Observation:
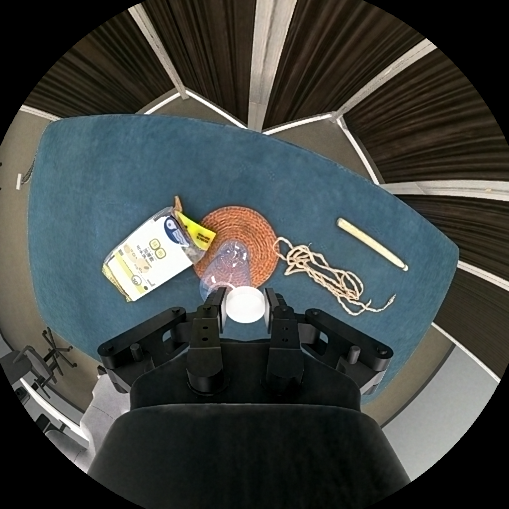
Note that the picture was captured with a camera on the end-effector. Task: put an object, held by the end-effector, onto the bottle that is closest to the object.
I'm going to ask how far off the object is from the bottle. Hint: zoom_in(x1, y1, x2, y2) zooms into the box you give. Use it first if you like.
zoom_in(180, 250, 330, 400)
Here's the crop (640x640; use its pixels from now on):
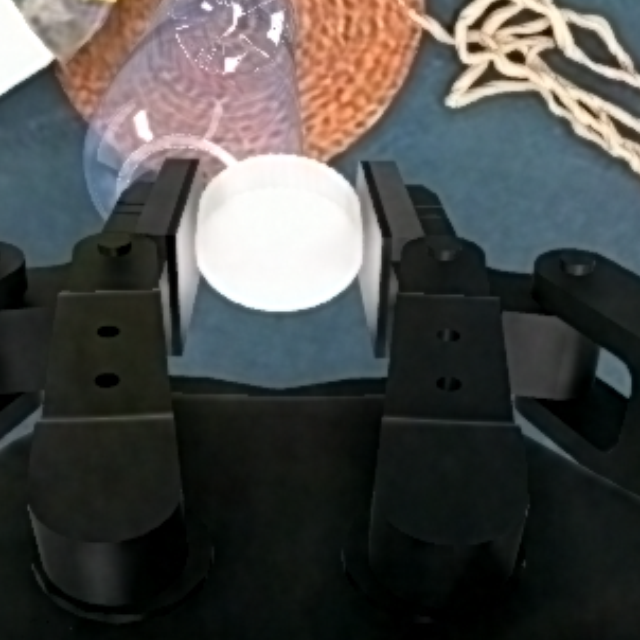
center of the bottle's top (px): (183, 199)
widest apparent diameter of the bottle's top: 140 px
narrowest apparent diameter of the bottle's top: 121 px
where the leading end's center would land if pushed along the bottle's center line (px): (279, 168)
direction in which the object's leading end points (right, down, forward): [-0.03, -0.45, 0.89]
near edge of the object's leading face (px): (291, 153)
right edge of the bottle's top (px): (252, 207)
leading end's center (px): (279, 218)
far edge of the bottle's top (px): (178, 257)
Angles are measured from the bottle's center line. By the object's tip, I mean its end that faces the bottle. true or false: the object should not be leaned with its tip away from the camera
false
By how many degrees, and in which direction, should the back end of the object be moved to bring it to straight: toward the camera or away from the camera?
12°, toward the camera
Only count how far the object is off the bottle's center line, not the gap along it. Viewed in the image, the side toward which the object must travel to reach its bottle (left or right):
Left
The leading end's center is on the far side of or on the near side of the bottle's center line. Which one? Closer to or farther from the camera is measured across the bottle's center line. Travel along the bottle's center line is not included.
near side
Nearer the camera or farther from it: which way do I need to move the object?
Farther from it.
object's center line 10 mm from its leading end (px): (279, 254)
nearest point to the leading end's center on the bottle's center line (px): (171, 251)
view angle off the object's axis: 41°
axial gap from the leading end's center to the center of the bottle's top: 22.5 mm
